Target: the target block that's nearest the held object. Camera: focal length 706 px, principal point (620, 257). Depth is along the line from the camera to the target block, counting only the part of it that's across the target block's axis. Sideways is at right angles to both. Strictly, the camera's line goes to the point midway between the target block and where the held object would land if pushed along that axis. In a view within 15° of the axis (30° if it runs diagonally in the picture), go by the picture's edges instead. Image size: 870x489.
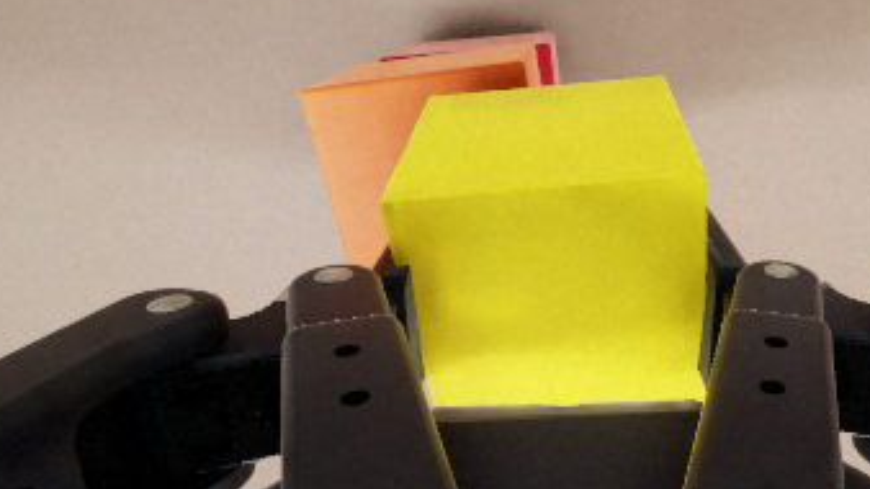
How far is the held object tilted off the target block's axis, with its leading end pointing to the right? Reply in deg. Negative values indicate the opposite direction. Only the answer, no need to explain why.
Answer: -4
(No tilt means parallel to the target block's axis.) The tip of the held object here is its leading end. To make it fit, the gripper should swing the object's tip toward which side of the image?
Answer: Right
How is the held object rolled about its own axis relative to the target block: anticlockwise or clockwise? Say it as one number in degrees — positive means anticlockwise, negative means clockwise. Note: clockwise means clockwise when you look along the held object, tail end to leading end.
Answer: -3
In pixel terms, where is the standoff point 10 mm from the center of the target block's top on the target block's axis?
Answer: (427, 197)
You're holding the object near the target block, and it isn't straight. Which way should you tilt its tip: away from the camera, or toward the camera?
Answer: away
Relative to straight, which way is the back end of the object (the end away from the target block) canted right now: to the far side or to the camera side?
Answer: Far side
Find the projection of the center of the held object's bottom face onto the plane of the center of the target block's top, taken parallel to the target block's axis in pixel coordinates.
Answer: (560, 183)
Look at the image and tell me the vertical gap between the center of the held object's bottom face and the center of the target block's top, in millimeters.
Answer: 6 mm
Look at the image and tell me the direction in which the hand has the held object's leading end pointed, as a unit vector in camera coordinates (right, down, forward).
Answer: [-0.07, -0.52, 0.85]
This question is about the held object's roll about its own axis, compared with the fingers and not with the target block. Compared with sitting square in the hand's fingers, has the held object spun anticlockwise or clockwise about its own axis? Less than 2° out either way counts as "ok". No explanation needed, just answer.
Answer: anticlockwise
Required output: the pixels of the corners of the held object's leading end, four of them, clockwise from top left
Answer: (428, 95), (664, 74), (671, 272), (470, 292)
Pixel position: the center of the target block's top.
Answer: (435, 184)
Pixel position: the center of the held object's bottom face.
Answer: (560, 191)
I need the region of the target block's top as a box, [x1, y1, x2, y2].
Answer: [294, 58, 560, 297]
